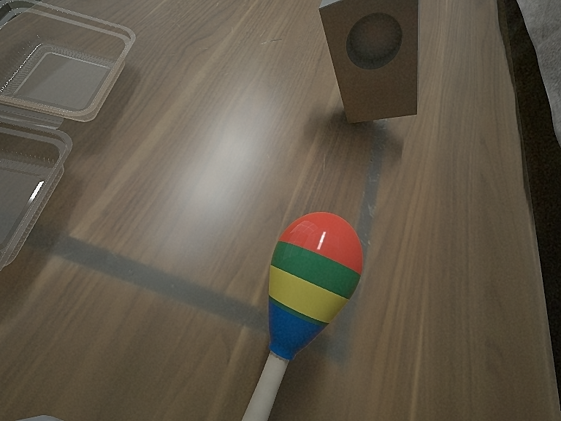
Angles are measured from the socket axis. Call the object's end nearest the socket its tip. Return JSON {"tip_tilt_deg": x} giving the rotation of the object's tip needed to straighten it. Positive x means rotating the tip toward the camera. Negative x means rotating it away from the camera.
{"tip_tilt_deg": -12}
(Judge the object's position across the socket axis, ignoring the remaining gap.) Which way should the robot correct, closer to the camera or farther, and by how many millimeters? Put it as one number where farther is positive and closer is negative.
-4.8 mm
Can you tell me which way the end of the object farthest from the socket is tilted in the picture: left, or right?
Left
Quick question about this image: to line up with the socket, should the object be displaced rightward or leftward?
It should be displaced leftward.
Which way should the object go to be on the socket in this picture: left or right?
left
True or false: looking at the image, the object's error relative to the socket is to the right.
True
